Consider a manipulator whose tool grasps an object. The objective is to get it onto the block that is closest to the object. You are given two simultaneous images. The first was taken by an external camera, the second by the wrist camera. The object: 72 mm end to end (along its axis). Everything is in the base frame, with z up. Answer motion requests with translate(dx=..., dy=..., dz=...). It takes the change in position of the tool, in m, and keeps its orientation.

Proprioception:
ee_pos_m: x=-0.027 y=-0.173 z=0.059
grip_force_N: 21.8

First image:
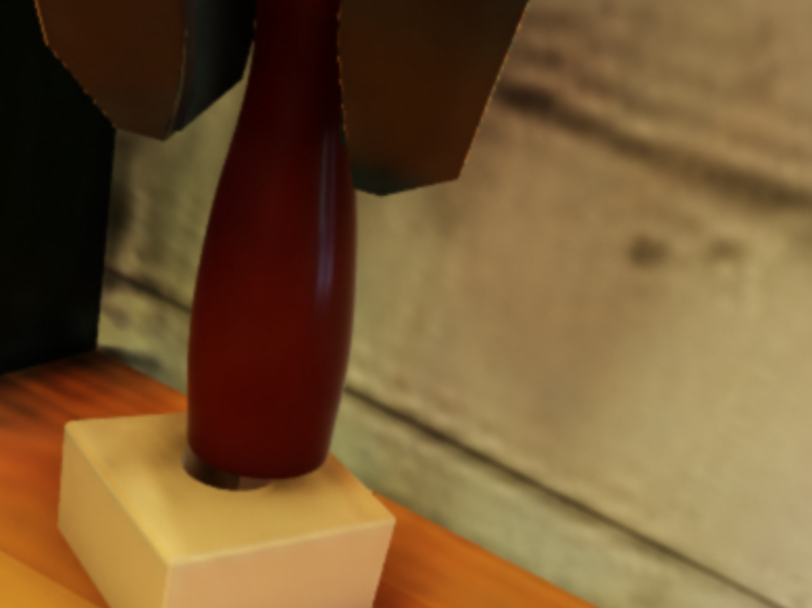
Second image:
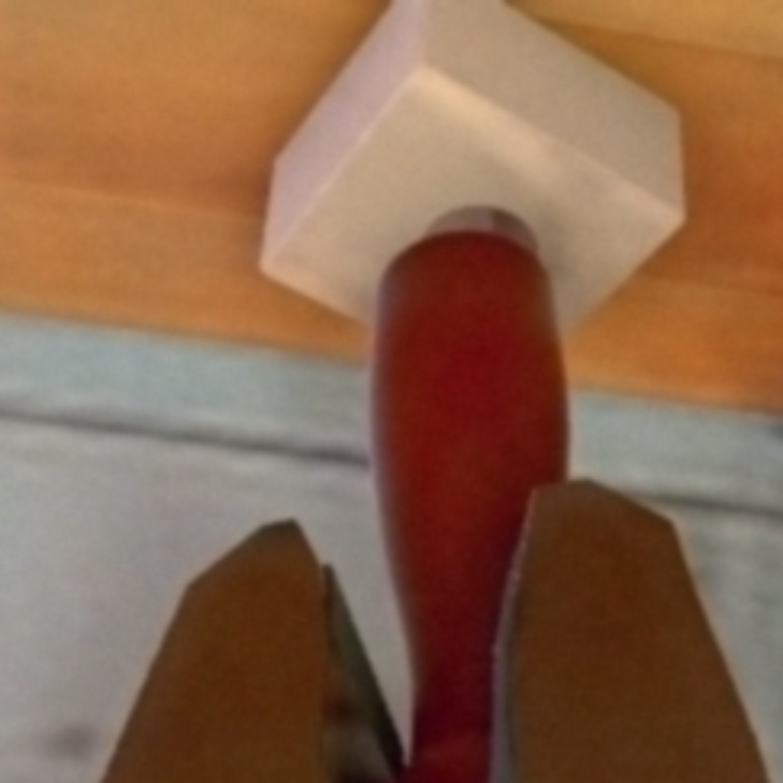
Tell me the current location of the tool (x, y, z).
x=-0.027 y=-0.173 z=0.059
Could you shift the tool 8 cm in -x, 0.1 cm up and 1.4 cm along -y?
translate(dx=-0.080, dy=-0.014, dz=0.001)
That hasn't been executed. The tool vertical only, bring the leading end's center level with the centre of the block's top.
translate(dx=0.000, dy=0.000, dz=-0.002)
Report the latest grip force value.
21.8 N
